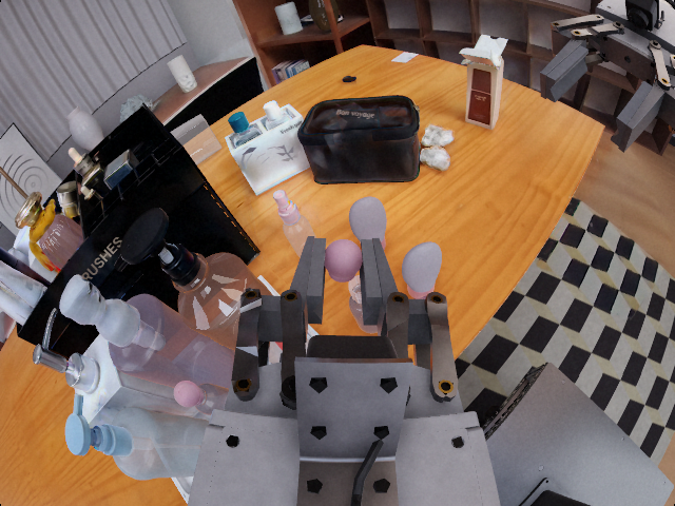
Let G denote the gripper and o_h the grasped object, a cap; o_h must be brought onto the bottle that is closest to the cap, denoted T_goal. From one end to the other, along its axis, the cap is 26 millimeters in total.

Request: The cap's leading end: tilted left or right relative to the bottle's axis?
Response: Left
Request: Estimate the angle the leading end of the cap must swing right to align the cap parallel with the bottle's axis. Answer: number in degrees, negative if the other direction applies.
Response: 16
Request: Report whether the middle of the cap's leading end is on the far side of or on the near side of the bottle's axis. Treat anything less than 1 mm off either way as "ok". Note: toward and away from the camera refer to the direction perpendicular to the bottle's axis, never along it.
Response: Near side
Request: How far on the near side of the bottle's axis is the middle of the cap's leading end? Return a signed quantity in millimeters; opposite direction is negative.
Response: 8.9
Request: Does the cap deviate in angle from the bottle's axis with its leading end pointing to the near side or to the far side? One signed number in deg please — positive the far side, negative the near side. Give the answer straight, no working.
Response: -4
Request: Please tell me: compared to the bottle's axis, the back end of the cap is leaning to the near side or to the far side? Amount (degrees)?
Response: Far side, 4°
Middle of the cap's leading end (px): [342, 271]
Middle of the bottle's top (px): [358, 284]
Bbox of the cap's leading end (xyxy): [328, 260, 356, 282]
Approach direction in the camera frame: [0.22, 0.53, 0.82]
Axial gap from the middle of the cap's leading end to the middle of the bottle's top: 43.2 mm
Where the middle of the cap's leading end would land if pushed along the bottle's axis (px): [353, 296]
